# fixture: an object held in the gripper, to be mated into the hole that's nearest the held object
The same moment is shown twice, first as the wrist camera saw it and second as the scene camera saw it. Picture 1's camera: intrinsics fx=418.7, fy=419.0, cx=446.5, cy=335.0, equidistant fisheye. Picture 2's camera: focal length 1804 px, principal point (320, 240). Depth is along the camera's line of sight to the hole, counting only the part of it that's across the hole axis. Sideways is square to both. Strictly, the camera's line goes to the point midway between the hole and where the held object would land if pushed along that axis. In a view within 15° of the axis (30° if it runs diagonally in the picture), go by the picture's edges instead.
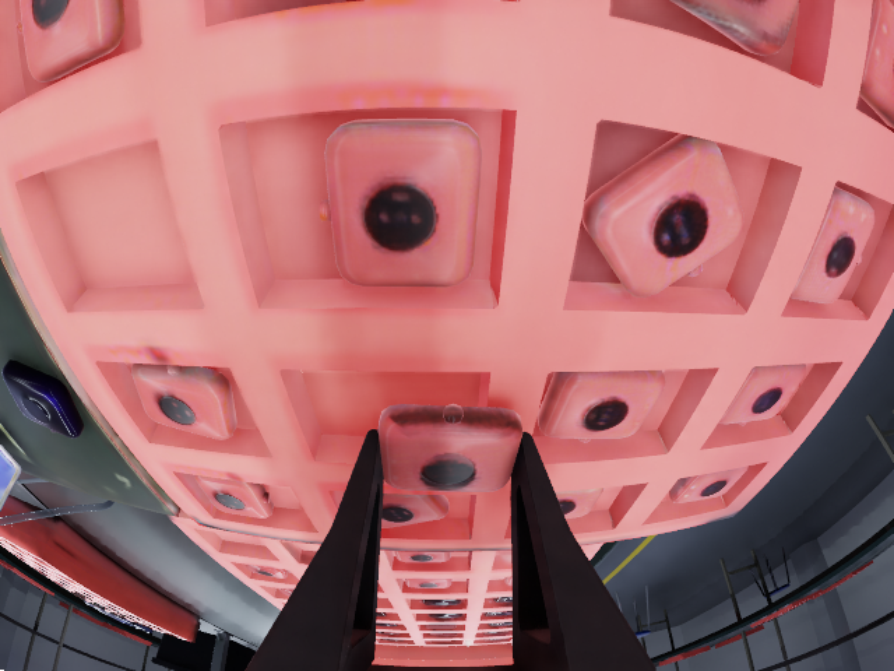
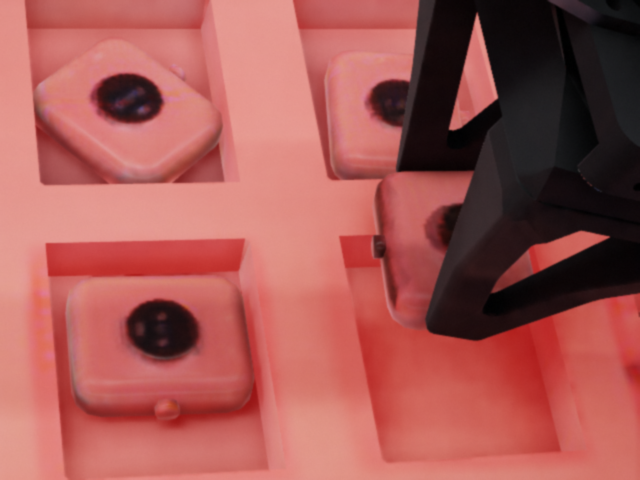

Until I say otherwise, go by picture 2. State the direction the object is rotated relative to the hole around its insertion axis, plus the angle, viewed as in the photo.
clockwise, 3°
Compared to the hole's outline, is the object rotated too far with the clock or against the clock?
with
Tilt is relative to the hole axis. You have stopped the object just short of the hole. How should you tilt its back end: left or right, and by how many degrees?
Right, 3°
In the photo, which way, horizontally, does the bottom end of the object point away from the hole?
Right
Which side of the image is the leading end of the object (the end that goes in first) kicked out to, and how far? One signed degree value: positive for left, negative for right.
-3°
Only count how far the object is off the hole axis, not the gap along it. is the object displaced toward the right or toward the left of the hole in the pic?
toward the left
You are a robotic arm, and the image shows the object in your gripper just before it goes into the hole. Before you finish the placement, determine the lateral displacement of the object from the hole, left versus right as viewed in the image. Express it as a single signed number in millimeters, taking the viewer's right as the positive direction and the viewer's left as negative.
-9.5 mm
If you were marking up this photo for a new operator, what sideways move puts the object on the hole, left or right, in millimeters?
Right, 9.5 mm
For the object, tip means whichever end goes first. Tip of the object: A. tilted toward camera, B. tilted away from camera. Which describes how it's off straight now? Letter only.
B
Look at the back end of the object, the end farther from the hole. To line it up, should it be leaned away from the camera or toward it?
Away
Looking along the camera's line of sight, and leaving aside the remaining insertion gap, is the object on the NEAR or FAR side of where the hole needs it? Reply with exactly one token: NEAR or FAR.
FAR
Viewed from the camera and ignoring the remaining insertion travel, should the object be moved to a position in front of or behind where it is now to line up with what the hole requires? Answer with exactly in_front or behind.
in_front
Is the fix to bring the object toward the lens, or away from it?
Toward the lens, 16.2 mm.
